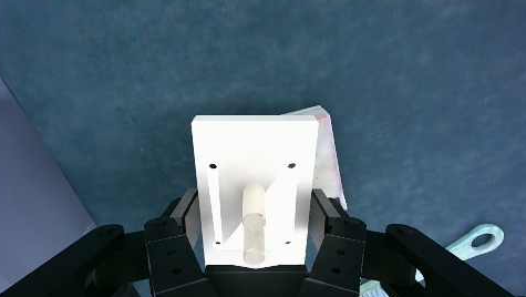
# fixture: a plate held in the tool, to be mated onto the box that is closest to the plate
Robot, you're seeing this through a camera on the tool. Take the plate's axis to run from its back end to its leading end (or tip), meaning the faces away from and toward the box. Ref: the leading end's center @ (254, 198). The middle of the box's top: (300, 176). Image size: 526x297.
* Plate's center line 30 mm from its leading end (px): (255, 235)
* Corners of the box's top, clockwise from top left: (246, 136), (331, 113), (347, 211), (275, 228)
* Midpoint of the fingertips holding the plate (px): (254, 206)
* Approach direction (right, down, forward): [-0.02, -0.42, 0.91]
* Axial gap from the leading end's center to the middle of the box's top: 25 mm
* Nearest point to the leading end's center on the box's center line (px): (308, 198)
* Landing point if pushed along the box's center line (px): (254, 176)
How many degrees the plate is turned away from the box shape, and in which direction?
16° clockwise
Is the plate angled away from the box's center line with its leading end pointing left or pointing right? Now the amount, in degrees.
Right, 1°
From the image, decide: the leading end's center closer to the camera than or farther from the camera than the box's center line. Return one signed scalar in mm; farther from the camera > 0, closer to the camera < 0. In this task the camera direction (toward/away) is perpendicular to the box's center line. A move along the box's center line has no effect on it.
-6
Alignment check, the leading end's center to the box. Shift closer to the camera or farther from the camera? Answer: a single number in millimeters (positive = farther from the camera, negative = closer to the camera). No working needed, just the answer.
6
